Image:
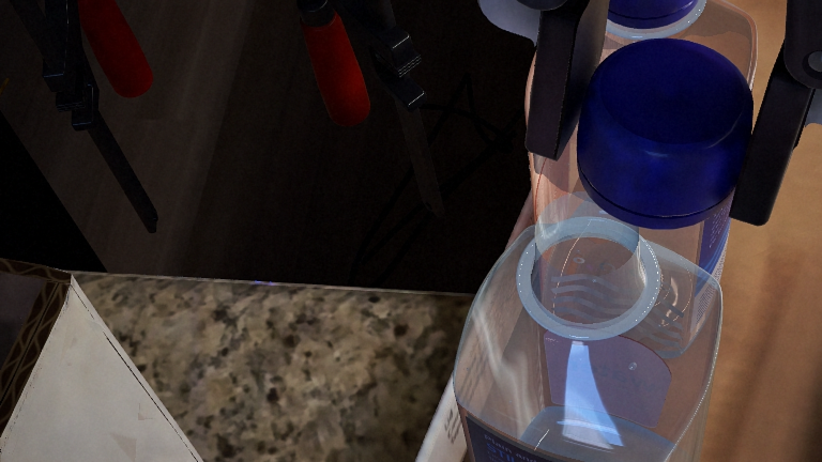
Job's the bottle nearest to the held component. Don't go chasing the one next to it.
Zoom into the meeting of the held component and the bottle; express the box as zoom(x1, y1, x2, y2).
zoom(382, 22, 822, 462)
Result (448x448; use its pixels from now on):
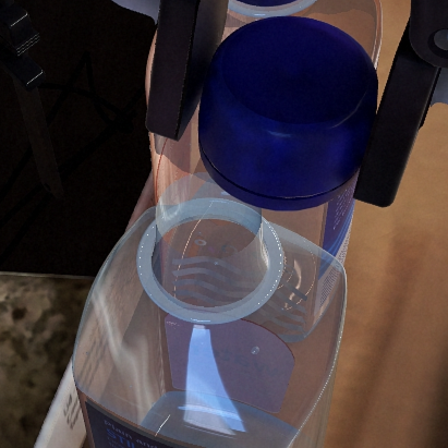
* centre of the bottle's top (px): (208, 214)
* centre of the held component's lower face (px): (278, 150)
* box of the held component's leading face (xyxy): [198, 90, 360, 213]
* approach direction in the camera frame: [0.13, 0.55, 0.82]
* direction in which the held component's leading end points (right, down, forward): [0.04, 0.60, 0.80]
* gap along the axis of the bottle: 32.5 mm
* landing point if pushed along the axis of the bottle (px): (272, 241)

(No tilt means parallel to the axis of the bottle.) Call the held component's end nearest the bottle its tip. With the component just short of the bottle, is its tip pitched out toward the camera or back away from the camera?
Out toward the camera

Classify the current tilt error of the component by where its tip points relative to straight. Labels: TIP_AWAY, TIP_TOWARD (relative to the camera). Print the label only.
TIP_TOWARD

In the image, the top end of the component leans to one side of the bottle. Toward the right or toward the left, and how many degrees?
Toward the right, 5°

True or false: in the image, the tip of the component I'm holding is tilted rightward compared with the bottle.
False

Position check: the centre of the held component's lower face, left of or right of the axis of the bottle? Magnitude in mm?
right, 13.6 mm

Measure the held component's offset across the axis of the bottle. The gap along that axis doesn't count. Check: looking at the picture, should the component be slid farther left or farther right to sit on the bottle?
Farther left

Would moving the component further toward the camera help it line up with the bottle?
No

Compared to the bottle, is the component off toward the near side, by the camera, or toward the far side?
Toward the near side, 6.5 mm.
